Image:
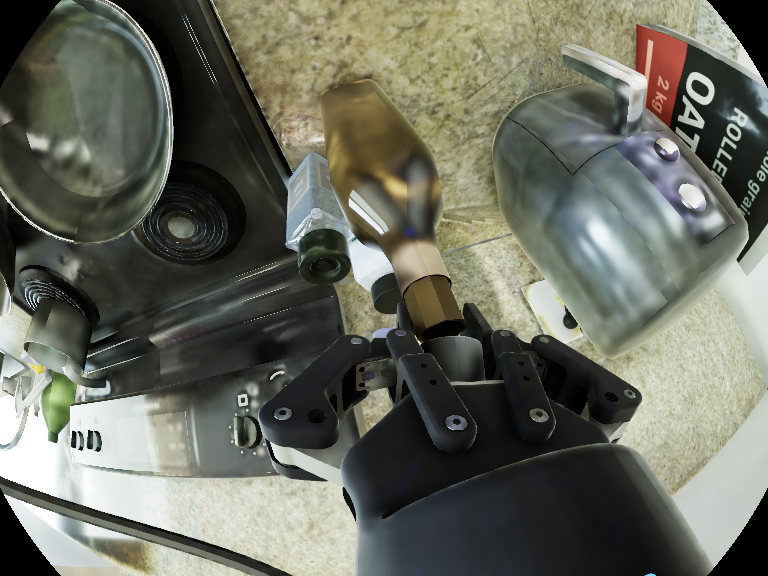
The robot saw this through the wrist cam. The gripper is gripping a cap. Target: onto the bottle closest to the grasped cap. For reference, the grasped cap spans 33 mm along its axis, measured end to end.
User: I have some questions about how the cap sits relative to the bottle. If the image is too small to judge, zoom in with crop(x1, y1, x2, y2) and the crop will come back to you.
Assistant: crop(380, 290, 490, 400)
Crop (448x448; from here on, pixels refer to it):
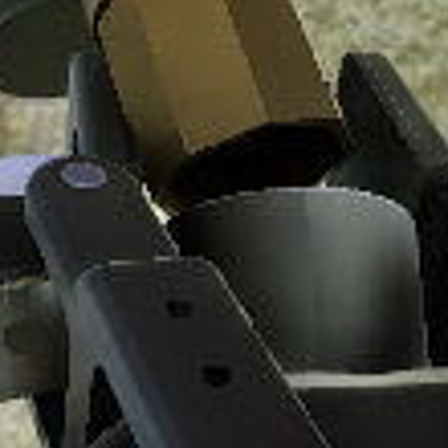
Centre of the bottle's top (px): (256, 175)
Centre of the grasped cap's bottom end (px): (280, 232)
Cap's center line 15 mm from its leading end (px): (288, 358)
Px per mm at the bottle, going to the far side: 3.4
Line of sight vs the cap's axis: 71°
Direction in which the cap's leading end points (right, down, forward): [0.02, -0.86, 0.52]
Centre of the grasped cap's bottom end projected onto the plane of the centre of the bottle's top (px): (260, 173)
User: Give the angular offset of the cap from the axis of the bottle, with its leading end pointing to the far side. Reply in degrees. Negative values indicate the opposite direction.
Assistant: -1
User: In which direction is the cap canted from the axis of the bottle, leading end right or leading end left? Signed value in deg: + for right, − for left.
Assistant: +14
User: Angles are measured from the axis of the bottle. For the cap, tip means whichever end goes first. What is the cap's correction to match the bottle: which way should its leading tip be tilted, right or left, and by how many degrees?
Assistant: Left, 14 degrees
